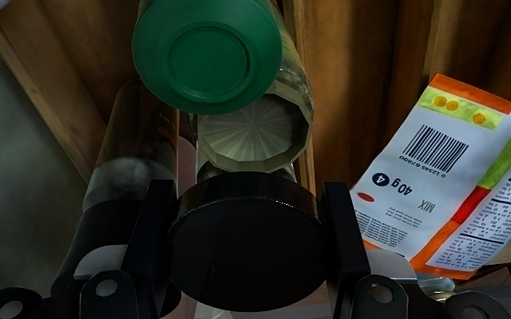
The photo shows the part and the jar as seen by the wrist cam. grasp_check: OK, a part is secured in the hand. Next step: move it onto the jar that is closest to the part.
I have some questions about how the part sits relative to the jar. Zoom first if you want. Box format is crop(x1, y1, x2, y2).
crop(130, 0, 430, 300)
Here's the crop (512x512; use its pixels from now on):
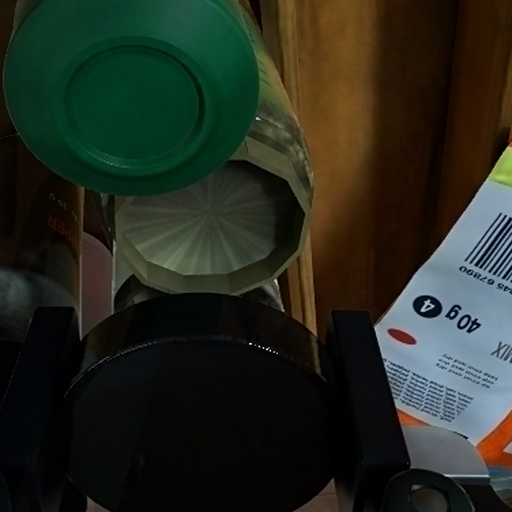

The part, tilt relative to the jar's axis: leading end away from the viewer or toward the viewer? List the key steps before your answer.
If it were straight, the part would be seen about 56° from end-on
It's seen about 46° from end-on
Its back end leans 56 - 46 = 10° toward the viewer, so its leading end points away from the viewer
Final answer: away

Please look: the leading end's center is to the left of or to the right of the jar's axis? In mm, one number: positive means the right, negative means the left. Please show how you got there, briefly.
Leading end at (201, 399), jar at (213, 233)
Gap along the axis ≈ 41.6 mm
Pushed straight on, it lands at (185, 242)
Its miss has a component of 28.4 px to the left
Scale that way ≈ 4.55 px/mm
Offset = 28.4 / 4.55 = 6.2 mm
Final answer: -6.2

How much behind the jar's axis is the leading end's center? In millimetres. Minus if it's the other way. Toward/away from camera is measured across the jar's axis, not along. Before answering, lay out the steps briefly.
Leading end at (201, 399), jar at (213, 233)
Gap along the axis ≈ 41.6 mm
Pushed straight on, it lands at (185, 242)
Its miss has a component of 5.4 px away from the viewer
Scale that way ≈ 3.34 px/mm
Offset = 5.4 / 3.34 = 1.6 mm
Final answer: 1.6

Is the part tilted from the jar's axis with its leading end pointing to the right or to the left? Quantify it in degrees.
right, 5°

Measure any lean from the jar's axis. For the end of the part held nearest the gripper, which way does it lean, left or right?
left
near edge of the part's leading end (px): (188, 290)
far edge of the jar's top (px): (219, 299)
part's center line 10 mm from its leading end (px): (200, 443)
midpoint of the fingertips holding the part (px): (202, 338)
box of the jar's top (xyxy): [115, 153, 310, 299]
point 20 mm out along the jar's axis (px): (222, 301)
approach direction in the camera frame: [-0.09, -0.71, 0.70]
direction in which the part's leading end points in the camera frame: [0.00, -0.59, 0.81]
